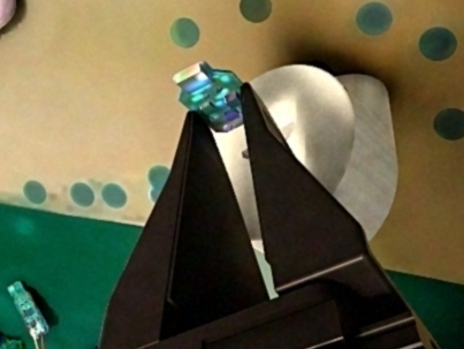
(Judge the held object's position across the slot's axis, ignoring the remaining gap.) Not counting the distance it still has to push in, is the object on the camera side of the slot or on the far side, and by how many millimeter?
On the camera side, 4 mm.
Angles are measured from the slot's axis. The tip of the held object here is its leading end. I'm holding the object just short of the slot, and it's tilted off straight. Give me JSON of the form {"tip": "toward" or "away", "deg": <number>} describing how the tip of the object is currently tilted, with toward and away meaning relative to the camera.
{"tip": "away", "deg": 12}
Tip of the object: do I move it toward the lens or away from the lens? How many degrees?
Toward the lens, 12°
